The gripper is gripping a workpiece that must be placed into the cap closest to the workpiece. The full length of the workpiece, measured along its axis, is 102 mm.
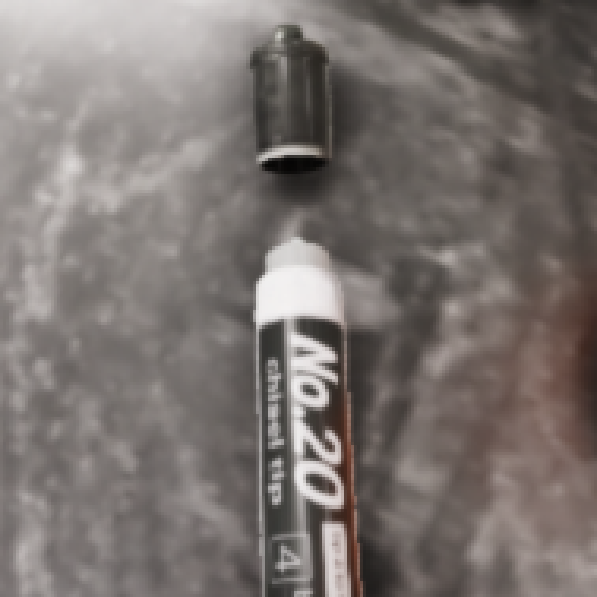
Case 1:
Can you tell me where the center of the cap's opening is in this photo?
(294,164)
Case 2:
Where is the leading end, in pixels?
(296,238)
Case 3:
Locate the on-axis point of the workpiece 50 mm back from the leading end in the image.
(306,477)
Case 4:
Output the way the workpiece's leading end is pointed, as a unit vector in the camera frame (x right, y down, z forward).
[-0.05, -0.98, 0.21]
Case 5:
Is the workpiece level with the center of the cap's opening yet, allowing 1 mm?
No
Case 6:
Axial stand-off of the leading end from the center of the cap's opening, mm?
16 mm
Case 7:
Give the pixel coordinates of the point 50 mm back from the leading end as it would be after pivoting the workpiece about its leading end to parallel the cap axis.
(310,483)
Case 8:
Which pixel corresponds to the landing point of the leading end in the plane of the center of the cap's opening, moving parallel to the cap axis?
(293,164)
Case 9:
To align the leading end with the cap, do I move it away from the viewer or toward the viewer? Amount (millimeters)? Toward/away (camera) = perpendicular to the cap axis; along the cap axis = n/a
Unclear from this view: probably between 8 mm toward and 2 mm away. A closer look or another angle would help.
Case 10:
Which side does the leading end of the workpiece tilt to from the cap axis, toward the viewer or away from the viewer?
Away
